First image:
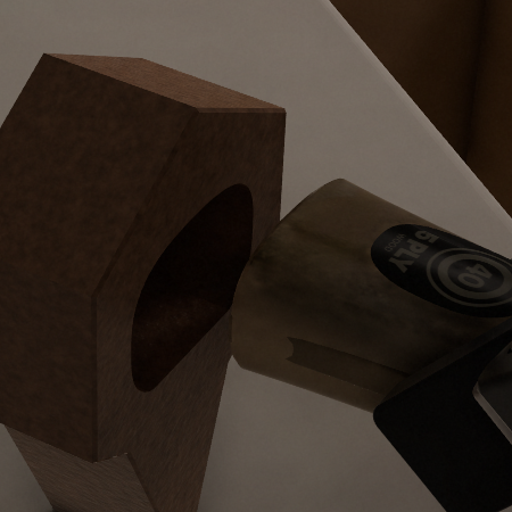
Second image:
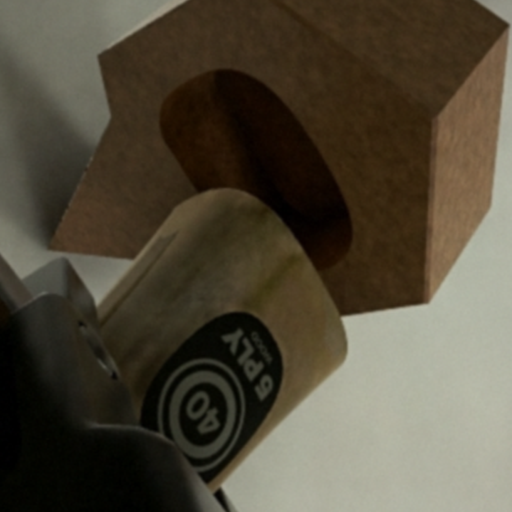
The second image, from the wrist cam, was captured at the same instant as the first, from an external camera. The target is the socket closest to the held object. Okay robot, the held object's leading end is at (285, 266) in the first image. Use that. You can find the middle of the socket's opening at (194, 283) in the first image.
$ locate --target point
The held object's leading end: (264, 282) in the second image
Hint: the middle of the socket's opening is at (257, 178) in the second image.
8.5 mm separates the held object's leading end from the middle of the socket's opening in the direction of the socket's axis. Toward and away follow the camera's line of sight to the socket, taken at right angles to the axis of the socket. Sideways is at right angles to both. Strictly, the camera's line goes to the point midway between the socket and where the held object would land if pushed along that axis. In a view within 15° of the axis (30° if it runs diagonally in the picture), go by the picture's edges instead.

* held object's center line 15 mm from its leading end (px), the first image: (369, 302)
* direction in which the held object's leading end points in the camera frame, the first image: [-0.81, -0.37, 0.44]
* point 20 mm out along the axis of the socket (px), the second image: (184, 255)
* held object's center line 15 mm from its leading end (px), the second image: (209, 339)
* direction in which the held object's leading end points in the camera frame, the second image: [0.58, -0.56, 0.59]
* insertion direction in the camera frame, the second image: [0.55, -0.62, 0.56]
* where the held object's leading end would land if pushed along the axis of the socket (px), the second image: (291, 250)
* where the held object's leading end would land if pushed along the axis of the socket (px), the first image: (237, 247)

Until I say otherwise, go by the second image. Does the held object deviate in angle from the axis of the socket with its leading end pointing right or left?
right

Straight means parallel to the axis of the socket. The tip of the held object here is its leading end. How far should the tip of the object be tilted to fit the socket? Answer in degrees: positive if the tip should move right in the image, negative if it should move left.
-3°

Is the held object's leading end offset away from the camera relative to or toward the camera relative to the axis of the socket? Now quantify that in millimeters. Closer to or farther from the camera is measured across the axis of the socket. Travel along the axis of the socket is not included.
7.0 mm away

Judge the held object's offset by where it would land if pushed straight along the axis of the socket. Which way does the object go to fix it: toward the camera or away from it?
Toward the camera, 7.0 mm.

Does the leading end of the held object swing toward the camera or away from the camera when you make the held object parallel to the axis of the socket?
toward

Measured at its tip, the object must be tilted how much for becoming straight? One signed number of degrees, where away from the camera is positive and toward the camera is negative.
-2°

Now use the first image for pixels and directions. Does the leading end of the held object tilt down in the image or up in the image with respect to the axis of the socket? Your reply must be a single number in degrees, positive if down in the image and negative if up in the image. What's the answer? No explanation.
-2

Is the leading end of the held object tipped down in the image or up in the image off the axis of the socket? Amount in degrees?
2 degrees up

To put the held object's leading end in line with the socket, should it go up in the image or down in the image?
down
